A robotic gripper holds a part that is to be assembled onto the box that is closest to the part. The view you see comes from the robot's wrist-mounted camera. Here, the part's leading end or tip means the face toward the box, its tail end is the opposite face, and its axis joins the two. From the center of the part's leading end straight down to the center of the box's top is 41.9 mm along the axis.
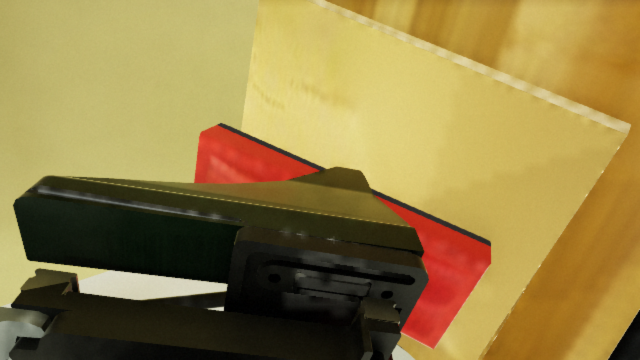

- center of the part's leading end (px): (331, 218)
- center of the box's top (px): (348, 168)
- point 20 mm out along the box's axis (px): (328, 173)
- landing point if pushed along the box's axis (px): (374, 201)
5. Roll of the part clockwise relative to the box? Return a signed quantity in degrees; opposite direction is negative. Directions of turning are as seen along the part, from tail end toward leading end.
0
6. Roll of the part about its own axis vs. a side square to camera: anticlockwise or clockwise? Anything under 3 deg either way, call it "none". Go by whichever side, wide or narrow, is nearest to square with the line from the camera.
anticlockwise
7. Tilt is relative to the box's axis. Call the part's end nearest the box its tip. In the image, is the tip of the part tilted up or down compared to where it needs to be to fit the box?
up
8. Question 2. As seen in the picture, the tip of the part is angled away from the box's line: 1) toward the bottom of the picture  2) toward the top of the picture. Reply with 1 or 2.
2
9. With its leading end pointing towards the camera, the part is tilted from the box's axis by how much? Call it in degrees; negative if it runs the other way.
-12
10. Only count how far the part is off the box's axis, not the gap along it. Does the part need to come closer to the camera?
No.
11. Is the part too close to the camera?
Yes.
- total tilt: 21 deg
